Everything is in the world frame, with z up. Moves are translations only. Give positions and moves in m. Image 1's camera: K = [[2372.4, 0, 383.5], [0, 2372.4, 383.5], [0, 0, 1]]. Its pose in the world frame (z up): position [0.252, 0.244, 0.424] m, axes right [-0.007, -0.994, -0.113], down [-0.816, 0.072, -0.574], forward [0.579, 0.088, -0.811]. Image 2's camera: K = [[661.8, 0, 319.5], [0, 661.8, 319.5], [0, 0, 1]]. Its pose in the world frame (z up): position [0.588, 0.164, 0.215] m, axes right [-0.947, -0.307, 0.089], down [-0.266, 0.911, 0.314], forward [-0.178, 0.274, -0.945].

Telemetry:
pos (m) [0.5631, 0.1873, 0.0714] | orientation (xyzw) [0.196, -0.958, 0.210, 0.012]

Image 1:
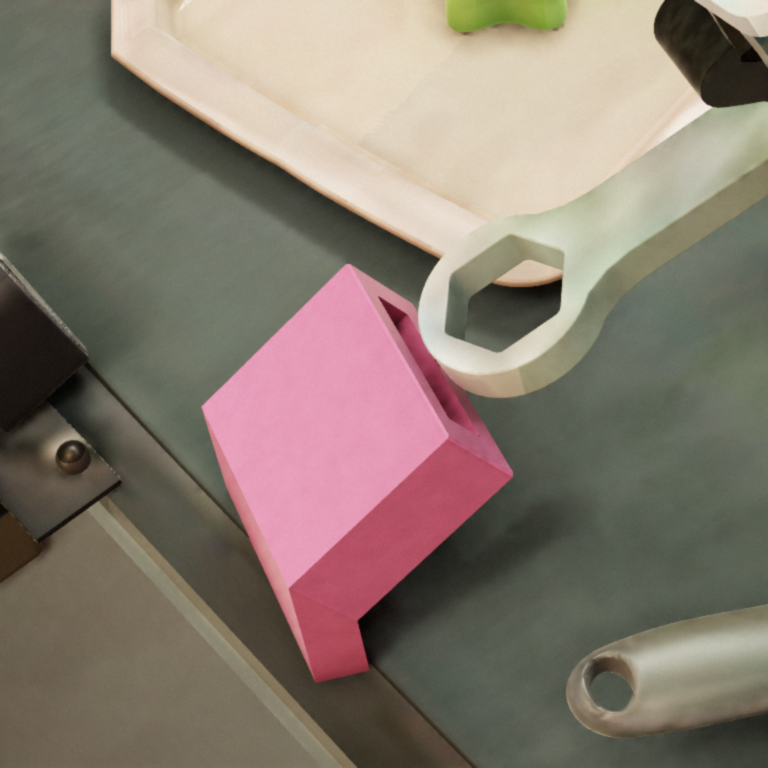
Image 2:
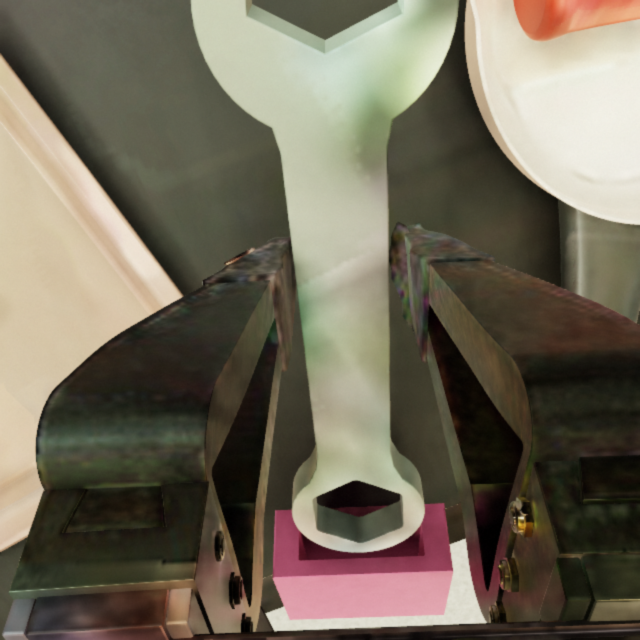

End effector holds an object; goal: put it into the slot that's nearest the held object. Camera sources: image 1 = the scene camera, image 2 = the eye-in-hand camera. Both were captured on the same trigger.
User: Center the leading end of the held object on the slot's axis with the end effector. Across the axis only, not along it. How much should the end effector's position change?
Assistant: [0.0000, -0.0001, -0.0001]

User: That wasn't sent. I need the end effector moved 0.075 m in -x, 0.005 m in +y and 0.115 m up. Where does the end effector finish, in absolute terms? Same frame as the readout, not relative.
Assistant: [0.4881, 0.1923, 0.1864]
